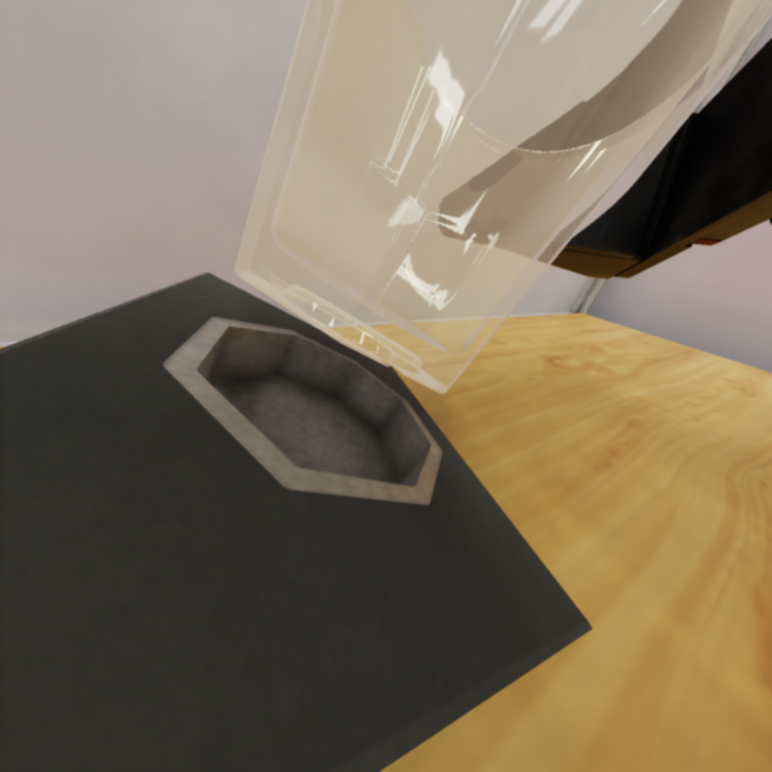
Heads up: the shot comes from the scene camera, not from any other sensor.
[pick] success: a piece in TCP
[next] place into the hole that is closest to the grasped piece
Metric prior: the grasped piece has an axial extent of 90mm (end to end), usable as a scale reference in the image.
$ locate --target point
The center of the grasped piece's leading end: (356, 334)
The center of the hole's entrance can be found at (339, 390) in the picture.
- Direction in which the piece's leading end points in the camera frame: [-0.51, 0.84, 0.20]
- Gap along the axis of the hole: 18 mm
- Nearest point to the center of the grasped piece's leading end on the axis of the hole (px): (368, 344)
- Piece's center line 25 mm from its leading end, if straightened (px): (403, 256)
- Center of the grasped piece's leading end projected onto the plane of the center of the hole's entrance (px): (328, 381)
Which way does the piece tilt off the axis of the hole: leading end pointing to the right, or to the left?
Right
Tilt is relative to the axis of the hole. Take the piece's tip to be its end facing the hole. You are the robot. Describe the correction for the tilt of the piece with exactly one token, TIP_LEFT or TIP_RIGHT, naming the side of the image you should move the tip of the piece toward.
TIP_LEFT
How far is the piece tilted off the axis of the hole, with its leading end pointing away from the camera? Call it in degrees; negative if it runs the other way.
-5
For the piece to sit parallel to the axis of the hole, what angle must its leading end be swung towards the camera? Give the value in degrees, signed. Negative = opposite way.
-5
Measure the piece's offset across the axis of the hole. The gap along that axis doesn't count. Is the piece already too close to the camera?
No
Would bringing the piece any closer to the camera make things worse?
No
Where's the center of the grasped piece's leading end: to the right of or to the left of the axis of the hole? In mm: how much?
4 mm left
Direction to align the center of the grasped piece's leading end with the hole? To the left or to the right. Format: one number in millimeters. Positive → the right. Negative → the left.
4
